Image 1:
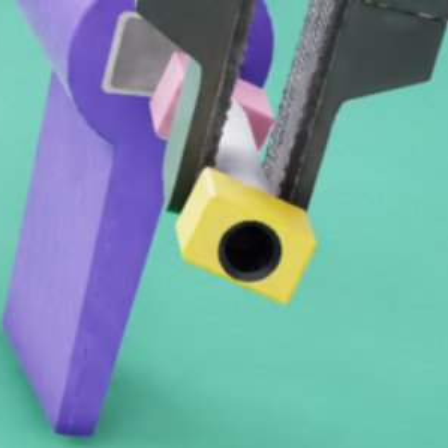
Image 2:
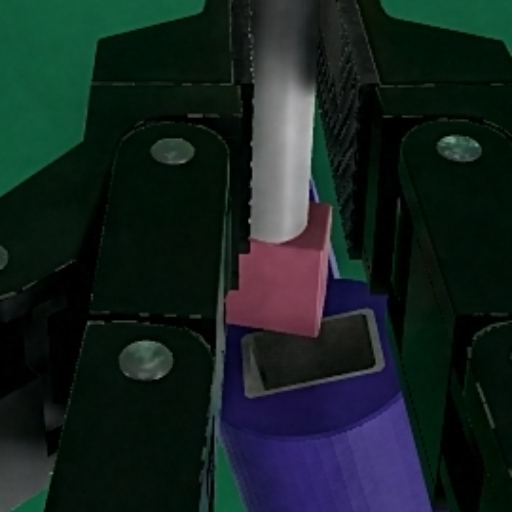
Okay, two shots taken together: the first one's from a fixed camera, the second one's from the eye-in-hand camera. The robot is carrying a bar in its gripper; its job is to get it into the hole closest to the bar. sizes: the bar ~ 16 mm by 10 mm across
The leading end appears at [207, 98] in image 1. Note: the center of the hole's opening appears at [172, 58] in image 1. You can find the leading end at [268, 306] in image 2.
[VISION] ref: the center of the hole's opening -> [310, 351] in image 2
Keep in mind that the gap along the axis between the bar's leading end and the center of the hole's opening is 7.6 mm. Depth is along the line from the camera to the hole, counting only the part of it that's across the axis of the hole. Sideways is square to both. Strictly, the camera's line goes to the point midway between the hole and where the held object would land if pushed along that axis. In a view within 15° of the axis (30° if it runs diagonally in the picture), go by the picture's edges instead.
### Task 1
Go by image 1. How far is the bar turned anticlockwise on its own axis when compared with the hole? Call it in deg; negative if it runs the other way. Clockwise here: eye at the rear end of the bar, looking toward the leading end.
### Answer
-13.7
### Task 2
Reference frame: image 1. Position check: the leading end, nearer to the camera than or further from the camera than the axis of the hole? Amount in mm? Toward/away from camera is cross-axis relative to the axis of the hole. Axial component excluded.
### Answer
further, 5 mm
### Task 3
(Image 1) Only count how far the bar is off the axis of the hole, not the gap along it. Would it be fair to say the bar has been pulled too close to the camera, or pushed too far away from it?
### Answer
pushed
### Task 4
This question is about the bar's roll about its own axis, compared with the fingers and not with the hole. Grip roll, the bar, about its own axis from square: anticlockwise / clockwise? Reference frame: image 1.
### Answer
clockwise
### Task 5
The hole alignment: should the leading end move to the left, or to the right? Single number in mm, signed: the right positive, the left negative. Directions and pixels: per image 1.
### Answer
-1
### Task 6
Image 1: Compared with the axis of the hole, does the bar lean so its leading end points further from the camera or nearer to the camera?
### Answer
further
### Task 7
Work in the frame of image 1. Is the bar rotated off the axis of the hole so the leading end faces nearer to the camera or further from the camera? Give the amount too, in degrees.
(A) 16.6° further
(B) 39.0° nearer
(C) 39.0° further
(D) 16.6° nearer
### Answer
A
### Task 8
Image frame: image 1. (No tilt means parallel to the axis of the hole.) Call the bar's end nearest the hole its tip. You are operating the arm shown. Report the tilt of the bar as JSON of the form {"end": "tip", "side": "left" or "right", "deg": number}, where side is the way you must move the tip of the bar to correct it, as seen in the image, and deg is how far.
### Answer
{"end": "tip", "side": "left", "deg": 4.6}
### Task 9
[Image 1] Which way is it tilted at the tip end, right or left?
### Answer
right
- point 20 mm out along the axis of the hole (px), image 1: [208, 113]
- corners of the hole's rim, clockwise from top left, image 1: [126, 16], [235, 28], [217, 99], [108, 87]
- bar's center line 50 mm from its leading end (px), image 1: [231, 184]
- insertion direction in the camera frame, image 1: [-0.24, -0.48, 0.85]
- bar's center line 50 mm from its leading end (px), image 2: [278, 32]
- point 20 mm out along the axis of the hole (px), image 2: [278, 245]
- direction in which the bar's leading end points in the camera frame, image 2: [0.02, 0.82, 0.57]
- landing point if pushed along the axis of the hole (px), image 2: [280, 345]
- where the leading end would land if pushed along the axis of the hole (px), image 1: [193, 77]
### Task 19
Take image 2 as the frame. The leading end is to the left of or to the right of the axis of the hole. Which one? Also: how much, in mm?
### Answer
left, 4 mm
